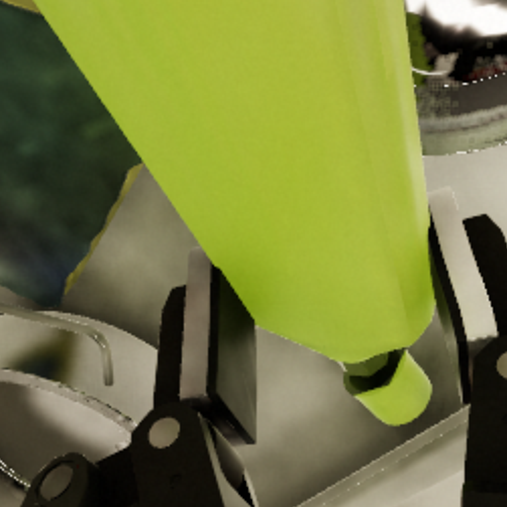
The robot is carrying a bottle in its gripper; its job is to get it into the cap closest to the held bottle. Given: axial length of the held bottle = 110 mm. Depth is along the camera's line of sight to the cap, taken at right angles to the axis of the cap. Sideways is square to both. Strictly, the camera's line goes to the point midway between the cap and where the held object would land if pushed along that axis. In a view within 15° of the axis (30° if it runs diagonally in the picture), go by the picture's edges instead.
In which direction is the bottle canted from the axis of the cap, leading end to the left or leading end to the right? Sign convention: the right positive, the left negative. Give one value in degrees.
-10

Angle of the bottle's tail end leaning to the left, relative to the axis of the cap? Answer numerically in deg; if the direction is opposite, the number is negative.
-10

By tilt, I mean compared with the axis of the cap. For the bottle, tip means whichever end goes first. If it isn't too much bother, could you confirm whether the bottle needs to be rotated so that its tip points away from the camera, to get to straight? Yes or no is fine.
No

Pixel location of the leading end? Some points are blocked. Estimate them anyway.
[363, 352]

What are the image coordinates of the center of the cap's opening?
[373, 366]

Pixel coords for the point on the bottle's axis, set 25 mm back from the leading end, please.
[344, 304]

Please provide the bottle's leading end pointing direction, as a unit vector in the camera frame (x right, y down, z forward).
[0.21, 0.41, 0.89]

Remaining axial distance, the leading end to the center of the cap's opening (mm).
6 mm

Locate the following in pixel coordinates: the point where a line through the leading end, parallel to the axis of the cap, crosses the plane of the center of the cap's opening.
[374, 364]

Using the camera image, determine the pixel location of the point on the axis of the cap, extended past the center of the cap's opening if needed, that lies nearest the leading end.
[361, 353]
